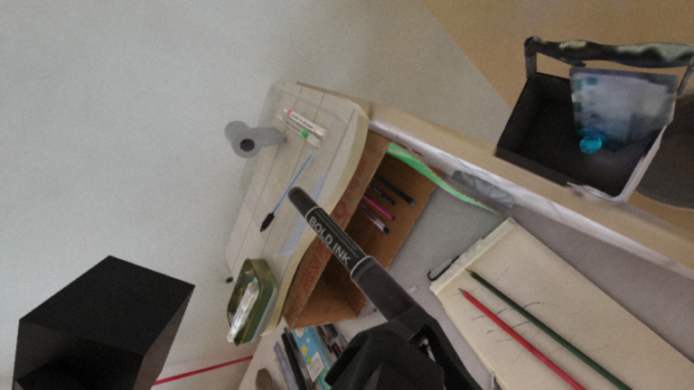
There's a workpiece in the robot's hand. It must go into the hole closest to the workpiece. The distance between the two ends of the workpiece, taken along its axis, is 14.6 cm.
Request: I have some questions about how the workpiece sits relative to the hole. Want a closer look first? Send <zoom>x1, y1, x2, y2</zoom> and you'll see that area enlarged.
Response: <zoom>220, 70, 400, 250</zoom>
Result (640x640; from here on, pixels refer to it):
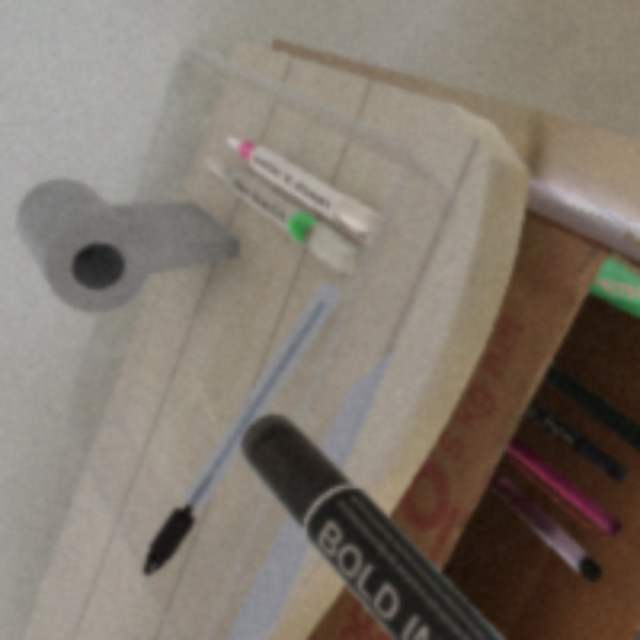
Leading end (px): (263, 433)
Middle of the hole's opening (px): (98, 266)
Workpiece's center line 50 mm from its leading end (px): (379, 561)
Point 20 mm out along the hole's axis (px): (113, 285)
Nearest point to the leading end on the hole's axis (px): (254, 464)
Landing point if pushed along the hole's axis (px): (102, 243)
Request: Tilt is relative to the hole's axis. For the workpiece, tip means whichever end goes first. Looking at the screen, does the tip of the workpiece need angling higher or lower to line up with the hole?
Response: Lower
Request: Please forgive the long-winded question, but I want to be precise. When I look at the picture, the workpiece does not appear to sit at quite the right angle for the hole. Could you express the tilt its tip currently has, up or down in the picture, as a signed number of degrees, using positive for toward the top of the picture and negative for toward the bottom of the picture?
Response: +9°
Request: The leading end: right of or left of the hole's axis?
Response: Right
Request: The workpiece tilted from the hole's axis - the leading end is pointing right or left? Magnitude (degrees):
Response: Left, 6°
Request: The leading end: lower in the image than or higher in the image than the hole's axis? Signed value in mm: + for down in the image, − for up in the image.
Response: -8
